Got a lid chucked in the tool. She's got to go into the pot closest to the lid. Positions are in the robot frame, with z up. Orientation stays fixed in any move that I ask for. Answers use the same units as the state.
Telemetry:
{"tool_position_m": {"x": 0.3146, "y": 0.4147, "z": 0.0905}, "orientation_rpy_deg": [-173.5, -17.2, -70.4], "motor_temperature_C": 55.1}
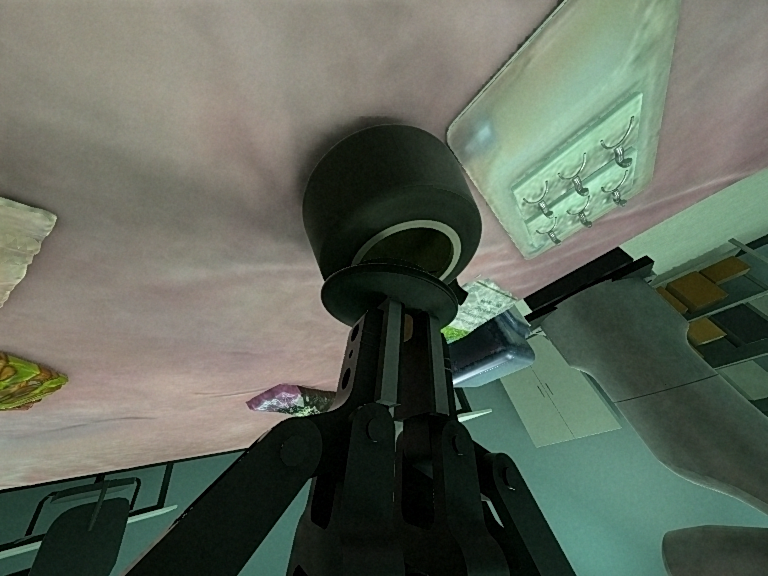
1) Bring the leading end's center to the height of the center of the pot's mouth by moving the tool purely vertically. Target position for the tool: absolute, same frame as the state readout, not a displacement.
{"x": 0.3146, "y": 0.4147, "z": 0.0806}
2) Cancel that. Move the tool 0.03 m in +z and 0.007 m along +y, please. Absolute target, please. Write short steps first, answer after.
Now at {"x": 0.3146, "y": 0.4147, "z": 0.0905}
Move by {"x": 0.0000, "y": 0.0070, "z": 0.0300}
x: 0.3146 + 0.0000 = 0.3146
y: 0.4147 + 0.0070 = 0.4217
z: 0.0905 + 0.0300 = 0.1205
So: {"x": 0.3146, "y": 0.4217, "z": 0.1205}
